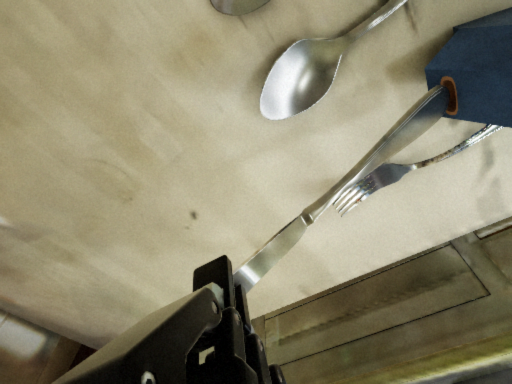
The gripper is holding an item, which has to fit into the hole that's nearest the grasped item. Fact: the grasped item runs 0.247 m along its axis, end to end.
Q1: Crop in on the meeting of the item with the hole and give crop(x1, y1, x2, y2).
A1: crop(312, 0, 512, 200)
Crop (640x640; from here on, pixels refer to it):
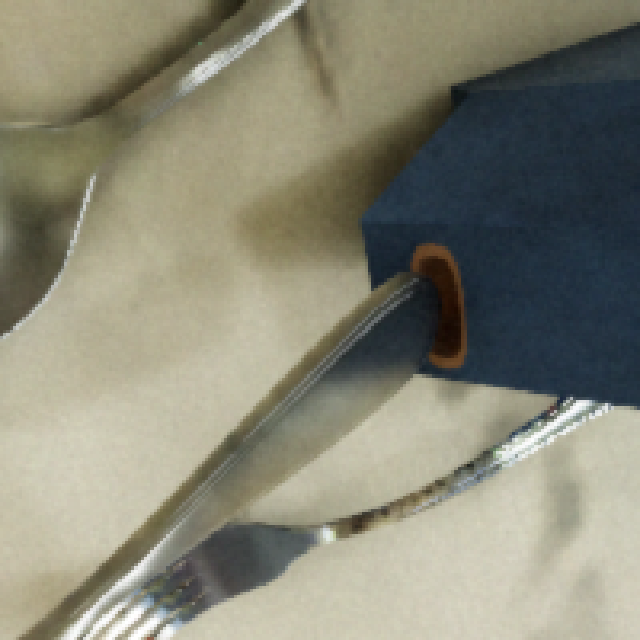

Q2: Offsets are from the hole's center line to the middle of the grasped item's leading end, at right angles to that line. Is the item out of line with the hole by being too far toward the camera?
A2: Yes

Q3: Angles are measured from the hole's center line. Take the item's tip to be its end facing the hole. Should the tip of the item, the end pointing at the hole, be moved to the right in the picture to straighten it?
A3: No

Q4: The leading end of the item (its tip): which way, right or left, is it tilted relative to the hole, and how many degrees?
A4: Right, 7°

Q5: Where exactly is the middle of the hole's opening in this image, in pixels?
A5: x=439, y=309

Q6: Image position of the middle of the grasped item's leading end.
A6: x=432, y=302

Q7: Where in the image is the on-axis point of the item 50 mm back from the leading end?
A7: x=248, y=465

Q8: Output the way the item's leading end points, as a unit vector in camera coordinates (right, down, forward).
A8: [0.75, -0.65, 0.11]

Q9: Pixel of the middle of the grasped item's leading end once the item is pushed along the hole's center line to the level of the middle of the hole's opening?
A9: x=444, y=287

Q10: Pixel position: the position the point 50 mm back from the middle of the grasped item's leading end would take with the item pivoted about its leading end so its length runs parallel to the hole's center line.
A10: x=272, y=487
